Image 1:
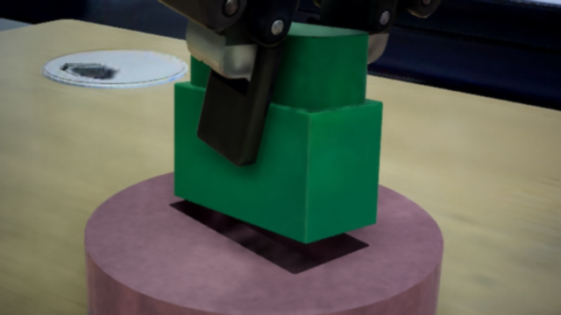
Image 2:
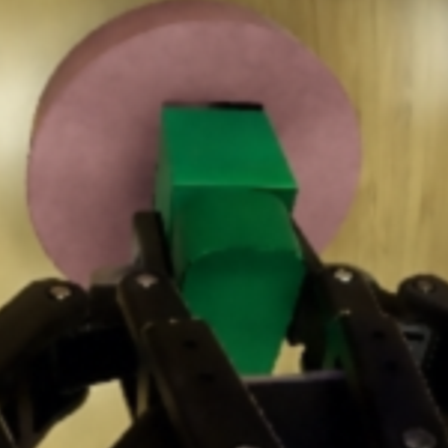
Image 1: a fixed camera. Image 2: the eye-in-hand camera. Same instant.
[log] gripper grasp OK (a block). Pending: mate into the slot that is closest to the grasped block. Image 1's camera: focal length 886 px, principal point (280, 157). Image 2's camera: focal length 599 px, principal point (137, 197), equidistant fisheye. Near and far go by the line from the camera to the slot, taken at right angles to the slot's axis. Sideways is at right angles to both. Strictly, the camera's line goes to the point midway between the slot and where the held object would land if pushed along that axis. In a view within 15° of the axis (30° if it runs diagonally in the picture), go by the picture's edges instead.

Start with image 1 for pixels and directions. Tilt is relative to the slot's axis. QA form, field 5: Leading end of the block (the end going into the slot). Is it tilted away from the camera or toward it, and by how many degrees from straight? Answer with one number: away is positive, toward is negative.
-6°
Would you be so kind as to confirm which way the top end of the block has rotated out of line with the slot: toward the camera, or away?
Away
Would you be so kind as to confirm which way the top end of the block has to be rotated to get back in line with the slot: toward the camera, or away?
Toward
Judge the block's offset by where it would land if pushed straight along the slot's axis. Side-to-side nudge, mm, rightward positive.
-2 mm
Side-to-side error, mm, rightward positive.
2 mm
